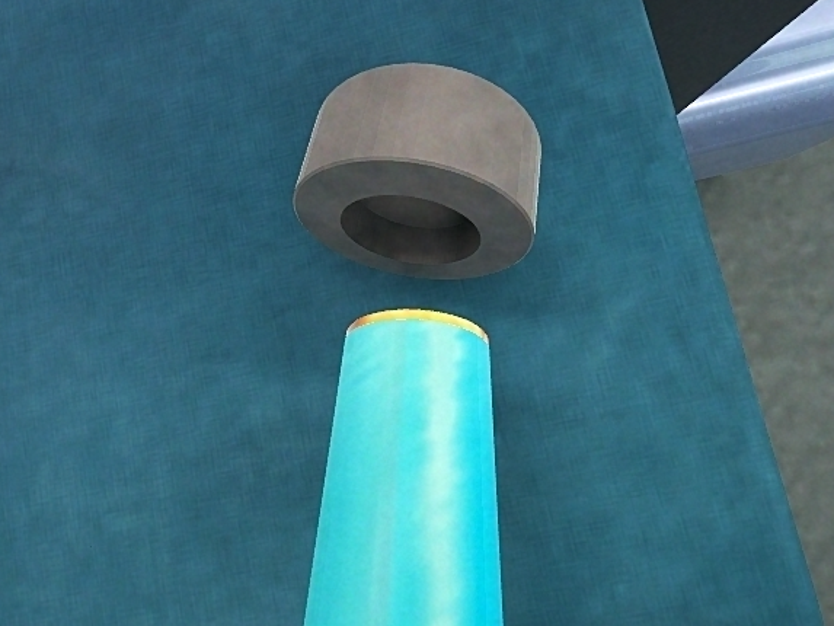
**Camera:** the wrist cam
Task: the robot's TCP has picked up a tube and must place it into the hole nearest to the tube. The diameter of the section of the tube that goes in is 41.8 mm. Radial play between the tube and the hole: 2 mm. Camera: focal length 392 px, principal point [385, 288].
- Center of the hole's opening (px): [409, 235]
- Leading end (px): [416, 340]
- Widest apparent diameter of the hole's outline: 142 px
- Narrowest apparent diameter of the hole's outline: 65 px
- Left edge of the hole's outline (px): [340, 223]
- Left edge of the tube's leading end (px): [346, 333]
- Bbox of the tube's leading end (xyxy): [346, 308, 487, 363]
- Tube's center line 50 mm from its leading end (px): [406, 538]
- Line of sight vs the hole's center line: 63 deg
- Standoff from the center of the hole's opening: 3.36 cm
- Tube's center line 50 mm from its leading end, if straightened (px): [384, 529]
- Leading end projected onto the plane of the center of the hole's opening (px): [433, 239]
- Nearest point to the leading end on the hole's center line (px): [390, 335]

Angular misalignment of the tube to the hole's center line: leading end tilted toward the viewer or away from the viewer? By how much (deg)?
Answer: Away, 11 deg

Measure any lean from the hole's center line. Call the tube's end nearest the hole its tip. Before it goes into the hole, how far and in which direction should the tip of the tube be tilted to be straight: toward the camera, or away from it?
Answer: 11° toward the camera

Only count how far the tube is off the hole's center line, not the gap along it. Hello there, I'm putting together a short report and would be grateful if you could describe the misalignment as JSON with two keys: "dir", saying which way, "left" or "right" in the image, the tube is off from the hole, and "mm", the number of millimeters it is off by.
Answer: {"dir": "right", "mm": 7.9}

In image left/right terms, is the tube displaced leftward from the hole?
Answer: No

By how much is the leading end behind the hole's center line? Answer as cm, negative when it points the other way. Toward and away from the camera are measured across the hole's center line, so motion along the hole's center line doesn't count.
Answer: 0.03

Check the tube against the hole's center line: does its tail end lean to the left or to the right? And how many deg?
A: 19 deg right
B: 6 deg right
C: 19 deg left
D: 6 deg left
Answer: B

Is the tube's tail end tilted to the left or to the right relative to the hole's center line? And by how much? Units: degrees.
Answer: Right, 6 deg
